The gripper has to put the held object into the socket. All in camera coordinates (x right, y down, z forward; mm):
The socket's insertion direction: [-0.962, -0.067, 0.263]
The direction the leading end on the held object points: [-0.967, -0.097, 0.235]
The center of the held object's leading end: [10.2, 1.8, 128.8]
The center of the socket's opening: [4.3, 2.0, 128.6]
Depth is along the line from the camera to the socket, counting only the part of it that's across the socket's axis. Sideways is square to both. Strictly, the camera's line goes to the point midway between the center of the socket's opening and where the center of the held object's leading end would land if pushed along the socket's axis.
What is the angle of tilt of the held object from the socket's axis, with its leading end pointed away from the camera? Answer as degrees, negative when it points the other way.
-2
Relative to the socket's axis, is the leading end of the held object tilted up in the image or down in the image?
Up
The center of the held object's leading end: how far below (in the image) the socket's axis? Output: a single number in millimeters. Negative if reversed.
-0.6
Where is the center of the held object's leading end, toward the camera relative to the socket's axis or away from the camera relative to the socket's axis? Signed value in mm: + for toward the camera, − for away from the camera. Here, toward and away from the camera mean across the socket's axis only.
-1.8
